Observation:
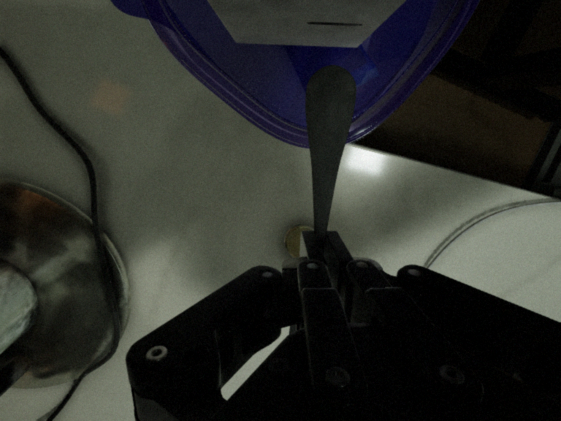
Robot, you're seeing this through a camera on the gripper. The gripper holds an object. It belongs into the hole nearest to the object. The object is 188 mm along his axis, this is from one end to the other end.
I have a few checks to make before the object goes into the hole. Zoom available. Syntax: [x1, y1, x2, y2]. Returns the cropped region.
[230, 0, 500, 270]
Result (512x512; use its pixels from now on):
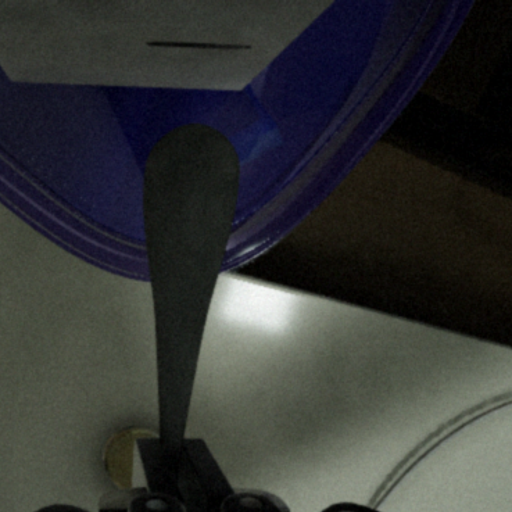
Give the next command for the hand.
Tilt the object's tail end 4 degrees to the near side, pivoting on its leading end. Shift the object 0.8 mm left and 5.4 mm to the far side. Then slide it straight in.
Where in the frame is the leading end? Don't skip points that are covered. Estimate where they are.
[196, 123]
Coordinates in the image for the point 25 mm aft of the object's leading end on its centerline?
[187, 237]
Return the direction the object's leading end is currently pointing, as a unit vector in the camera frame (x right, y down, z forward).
[0.03, -0.93, -0.36]
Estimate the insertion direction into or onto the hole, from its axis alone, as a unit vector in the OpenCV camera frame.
[0.04, -0.96, -0.29]
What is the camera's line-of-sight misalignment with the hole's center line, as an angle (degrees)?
76
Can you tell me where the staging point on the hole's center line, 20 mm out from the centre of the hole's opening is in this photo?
[191, 141]
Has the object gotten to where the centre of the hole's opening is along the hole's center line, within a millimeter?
no
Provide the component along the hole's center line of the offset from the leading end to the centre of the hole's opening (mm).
16.9
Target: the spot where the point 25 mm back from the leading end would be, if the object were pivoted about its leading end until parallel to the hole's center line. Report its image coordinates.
[187, 238]
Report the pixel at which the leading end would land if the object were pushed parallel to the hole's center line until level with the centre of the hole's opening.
[202, 38]
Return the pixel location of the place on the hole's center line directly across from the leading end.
[192, 127]
